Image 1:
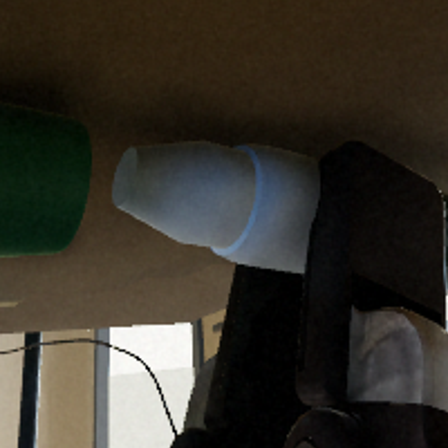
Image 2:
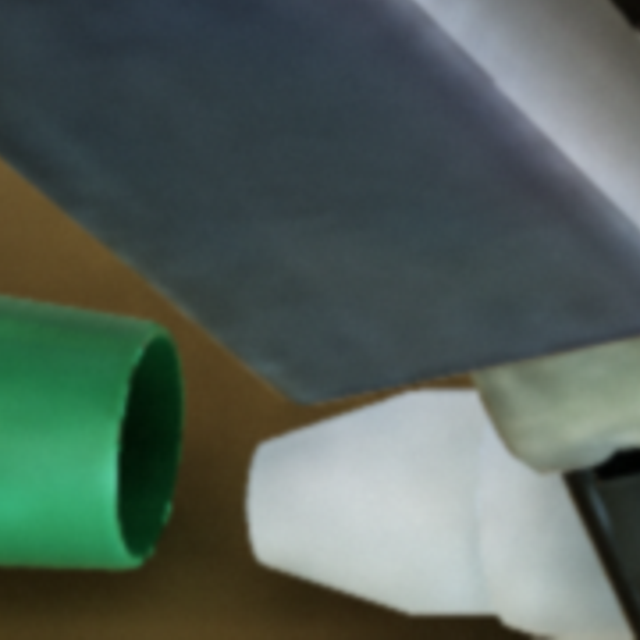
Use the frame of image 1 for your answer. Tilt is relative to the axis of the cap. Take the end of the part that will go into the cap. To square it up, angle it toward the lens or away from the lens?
Toward the lens

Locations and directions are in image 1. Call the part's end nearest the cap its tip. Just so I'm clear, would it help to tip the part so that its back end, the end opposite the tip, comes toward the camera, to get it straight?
No

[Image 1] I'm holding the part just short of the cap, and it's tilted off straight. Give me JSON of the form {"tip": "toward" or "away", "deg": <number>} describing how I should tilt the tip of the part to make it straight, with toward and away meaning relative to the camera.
{"tip": "toward", "deg": 3}

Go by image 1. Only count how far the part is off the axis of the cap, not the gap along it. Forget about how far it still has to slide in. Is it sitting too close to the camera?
No

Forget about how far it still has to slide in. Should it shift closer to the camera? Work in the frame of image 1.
Yes

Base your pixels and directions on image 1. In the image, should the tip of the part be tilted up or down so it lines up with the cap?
down

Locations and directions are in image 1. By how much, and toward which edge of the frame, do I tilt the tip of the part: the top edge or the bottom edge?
6° toward the bottom edge

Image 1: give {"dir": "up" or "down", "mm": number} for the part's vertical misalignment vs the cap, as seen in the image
{"dir": "up", "mm": 1.6}

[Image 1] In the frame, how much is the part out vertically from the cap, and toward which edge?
1.6 mm, toward the top edge
